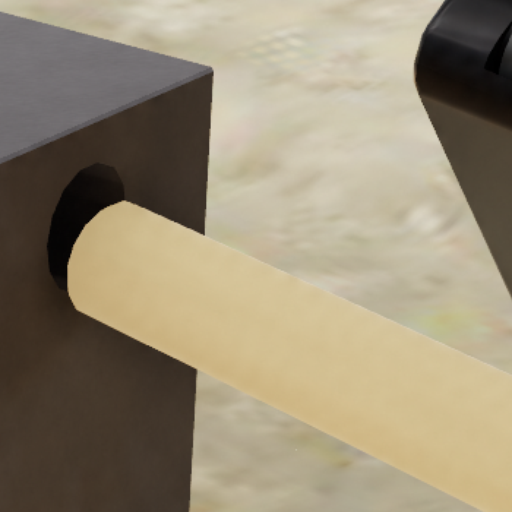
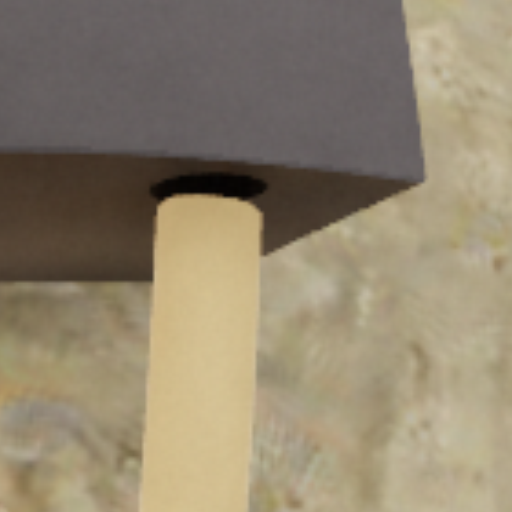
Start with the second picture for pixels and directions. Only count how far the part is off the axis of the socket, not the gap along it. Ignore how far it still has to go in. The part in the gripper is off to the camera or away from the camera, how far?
Away from the camera, 3.7 mm.

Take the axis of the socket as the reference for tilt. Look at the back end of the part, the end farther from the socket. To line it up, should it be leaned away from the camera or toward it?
Toward it

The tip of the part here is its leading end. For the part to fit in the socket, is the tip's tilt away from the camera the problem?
No

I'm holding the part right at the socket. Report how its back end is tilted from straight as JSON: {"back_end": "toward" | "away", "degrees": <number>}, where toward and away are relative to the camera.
{"back_end": "away", "degrees": 5}

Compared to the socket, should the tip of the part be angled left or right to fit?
Left.

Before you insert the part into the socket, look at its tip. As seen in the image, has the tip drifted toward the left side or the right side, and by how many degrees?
The right side, 5 degrees
